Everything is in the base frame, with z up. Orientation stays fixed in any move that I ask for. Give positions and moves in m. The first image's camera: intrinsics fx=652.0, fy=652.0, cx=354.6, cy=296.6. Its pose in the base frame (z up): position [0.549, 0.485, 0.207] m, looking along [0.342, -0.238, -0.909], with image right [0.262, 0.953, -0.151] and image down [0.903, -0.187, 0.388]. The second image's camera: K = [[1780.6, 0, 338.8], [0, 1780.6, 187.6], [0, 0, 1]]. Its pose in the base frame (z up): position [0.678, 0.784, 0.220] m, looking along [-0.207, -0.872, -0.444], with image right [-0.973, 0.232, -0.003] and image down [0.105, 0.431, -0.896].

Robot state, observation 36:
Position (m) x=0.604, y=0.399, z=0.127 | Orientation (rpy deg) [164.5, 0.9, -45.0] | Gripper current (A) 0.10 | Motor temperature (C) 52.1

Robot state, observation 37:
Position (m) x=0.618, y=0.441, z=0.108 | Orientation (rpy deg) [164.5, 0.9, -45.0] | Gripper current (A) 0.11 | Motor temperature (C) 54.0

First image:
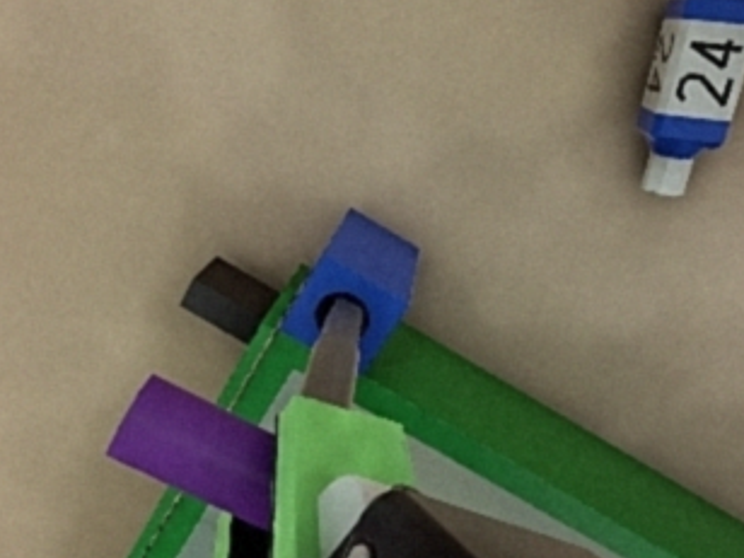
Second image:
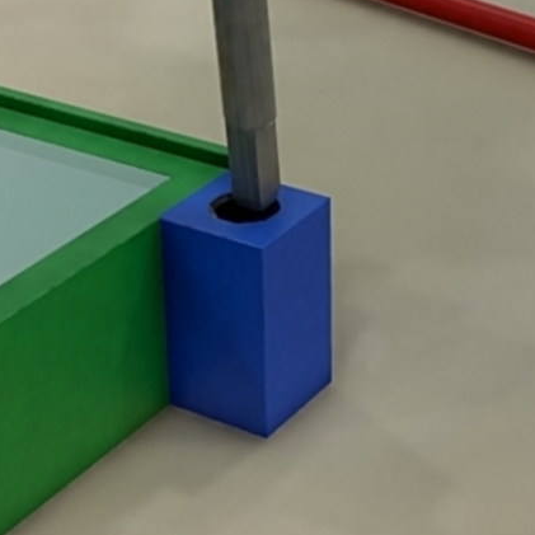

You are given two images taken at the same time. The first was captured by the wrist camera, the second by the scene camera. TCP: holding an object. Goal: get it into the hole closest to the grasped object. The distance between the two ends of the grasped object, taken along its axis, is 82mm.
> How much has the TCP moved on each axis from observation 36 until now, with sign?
x=0.014, y=0.042, z=-0.019
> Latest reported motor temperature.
54.0 C
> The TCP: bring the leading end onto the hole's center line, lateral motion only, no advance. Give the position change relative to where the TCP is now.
x=0.003, y=-0.002, z=0.000
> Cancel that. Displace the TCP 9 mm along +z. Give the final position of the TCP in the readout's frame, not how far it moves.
x=0.618, y=0.441, z=0.117
